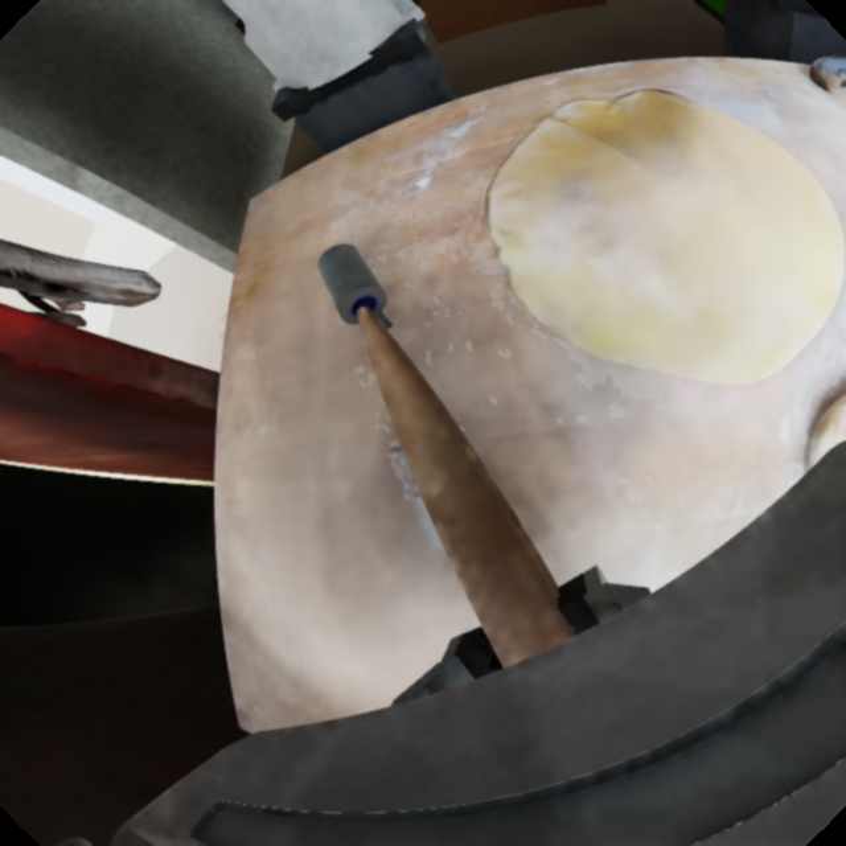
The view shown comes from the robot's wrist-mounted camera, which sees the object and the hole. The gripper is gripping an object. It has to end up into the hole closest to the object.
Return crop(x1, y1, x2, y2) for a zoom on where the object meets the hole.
crop(290, 220, 430, 360)
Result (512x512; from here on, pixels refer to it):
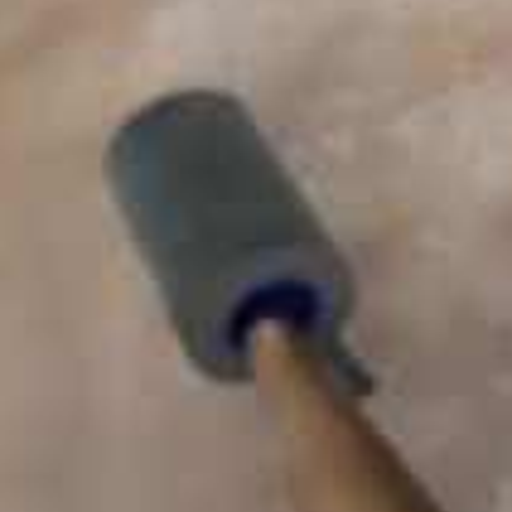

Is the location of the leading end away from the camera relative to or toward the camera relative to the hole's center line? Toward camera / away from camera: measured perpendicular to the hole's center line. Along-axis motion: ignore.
toward

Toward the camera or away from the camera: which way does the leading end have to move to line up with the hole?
away

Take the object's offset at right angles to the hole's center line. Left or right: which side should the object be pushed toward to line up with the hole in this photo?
right

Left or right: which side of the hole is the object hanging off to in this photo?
left

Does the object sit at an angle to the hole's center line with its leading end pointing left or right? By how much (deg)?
right, 1°

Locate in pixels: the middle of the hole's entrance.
(273, 318)

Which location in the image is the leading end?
(265, 330)

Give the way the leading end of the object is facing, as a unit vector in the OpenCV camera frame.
[-0.43, -0.80, 0.42]

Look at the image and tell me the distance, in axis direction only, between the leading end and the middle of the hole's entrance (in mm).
3.0 mm

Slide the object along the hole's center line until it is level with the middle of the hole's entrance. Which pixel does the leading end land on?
(256, 314)

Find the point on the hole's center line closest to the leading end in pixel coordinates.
(282, 333)

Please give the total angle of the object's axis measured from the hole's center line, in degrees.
4°
